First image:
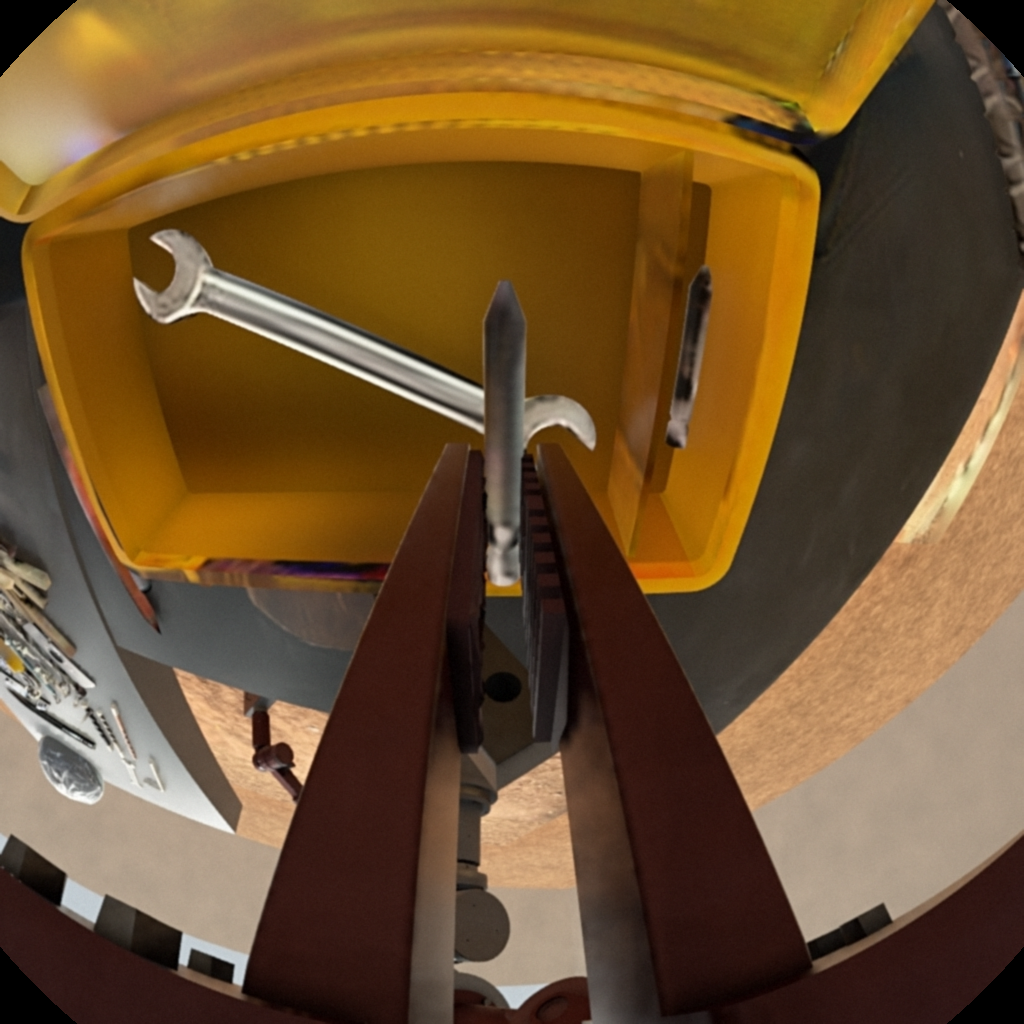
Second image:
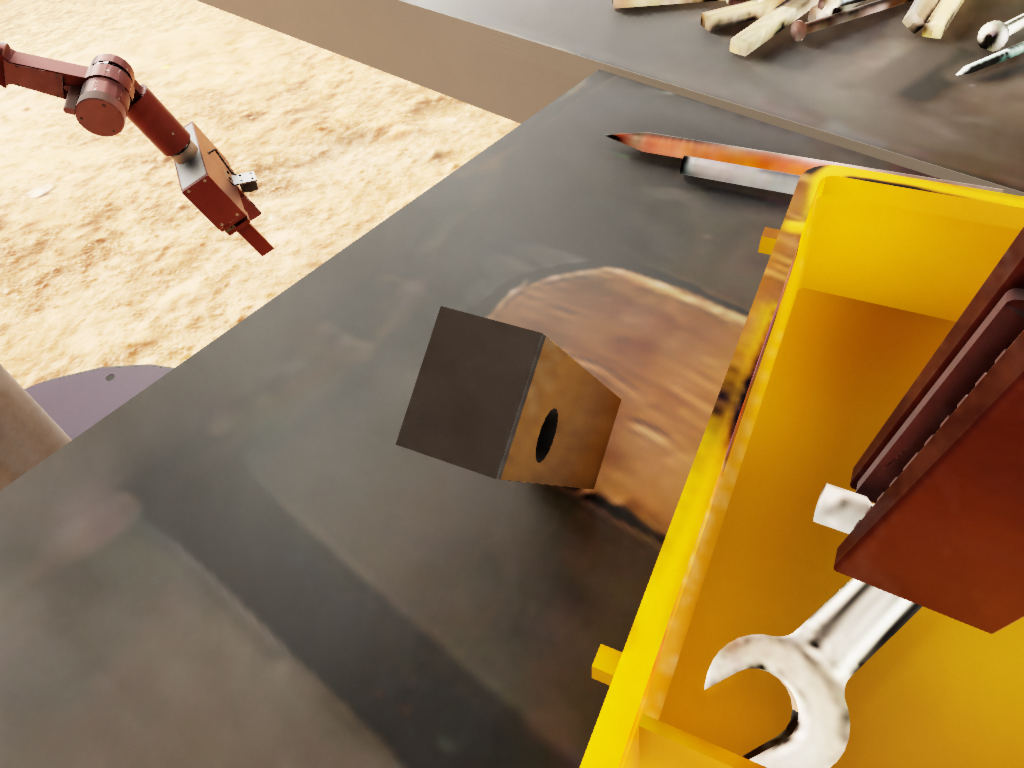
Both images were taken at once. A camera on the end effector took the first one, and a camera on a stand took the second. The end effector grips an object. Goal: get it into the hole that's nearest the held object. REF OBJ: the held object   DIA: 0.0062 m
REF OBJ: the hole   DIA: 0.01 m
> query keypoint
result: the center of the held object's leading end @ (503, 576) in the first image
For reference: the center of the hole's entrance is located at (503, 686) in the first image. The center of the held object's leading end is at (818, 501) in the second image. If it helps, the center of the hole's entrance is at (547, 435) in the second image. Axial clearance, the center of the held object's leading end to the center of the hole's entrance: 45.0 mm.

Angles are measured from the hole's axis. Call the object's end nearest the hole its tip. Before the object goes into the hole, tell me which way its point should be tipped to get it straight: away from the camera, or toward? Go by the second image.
Away
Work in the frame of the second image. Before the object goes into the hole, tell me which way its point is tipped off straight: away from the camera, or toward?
Toward
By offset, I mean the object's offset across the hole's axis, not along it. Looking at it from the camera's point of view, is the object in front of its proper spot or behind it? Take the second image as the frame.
front
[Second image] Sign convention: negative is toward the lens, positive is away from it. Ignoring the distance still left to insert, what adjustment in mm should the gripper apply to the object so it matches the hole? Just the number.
4
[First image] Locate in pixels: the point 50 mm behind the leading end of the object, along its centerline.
(505, 301)
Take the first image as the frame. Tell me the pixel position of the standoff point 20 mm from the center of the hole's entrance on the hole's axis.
(503, 640)
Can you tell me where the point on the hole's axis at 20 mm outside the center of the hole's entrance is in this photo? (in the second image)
(656, 470)
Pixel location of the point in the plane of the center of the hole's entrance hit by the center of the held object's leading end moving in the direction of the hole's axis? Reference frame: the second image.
(545, 418)
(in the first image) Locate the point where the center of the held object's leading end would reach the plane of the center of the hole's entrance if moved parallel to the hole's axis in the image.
(503, 702)
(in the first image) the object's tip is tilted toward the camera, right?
yes
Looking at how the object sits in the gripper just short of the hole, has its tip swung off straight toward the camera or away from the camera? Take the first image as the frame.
Its tip has swung 3.4° toward the camera.
